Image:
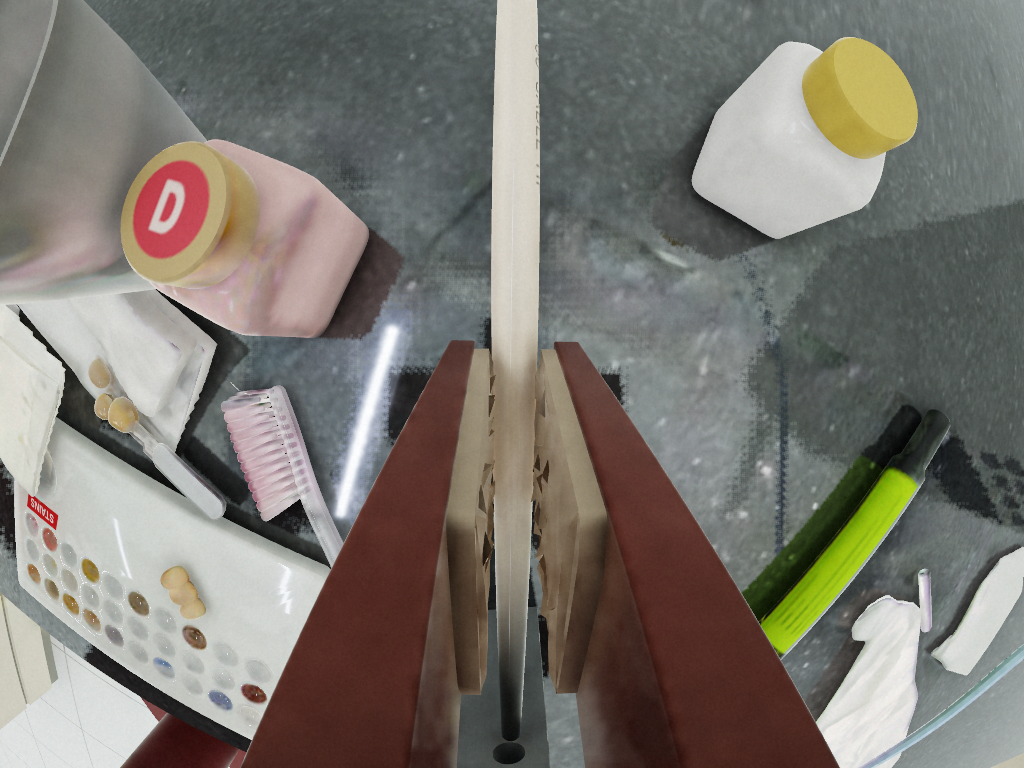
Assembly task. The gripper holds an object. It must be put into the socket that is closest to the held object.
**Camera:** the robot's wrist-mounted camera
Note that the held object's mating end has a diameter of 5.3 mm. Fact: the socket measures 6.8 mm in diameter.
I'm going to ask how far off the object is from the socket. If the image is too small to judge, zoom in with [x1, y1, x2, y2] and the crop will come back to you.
[410, 578, 600, 768]
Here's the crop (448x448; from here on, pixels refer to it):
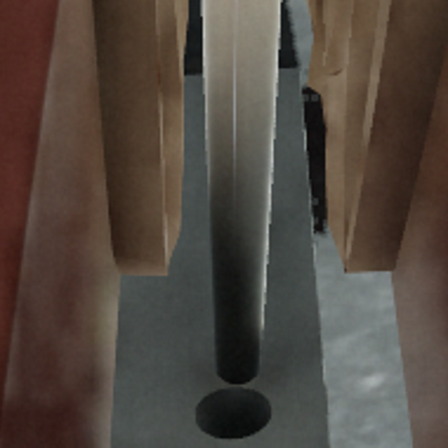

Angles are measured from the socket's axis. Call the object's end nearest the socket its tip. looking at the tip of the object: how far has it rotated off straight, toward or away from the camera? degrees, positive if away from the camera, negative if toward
+9°

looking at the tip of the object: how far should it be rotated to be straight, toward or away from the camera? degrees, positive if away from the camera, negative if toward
-9°

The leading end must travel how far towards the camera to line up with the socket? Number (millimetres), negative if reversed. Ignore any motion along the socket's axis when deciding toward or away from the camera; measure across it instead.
4.6

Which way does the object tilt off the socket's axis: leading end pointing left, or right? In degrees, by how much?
4 degrees left

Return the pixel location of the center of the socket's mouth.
(233,412)

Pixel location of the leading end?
(237,375)

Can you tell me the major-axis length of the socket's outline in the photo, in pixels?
78

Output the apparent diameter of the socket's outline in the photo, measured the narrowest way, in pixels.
52

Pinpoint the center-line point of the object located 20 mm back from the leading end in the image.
(238,238)

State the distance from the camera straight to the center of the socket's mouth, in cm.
11.3 cm

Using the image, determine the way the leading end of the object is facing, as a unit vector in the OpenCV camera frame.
[-0.01, 0.97, 0.23]

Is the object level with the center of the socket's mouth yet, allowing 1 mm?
yes

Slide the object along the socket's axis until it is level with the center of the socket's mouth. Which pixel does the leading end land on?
(237,378)
